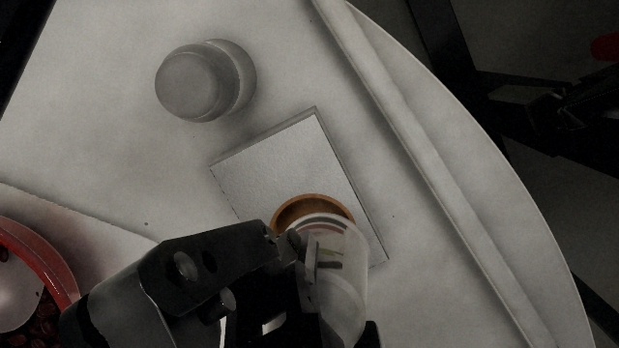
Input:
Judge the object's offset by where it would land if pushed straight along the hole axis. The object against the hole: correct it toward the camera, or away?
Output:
away

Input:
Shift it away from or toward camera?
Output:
Away

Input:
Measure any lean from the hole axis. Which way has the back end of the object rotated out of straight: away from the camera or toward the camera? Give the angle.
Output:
Away from the camera, 3°

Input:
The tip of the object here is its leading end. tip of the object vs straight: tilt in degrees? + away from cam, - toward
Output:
-3°

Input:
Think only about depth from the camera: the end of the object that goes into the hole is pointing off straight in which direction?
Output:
Toward the camera

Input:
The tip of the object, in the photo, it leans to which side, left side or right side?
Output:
right

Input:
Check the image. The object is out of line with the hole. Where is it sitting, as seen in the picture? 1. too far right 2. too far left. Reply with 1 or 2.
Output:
1
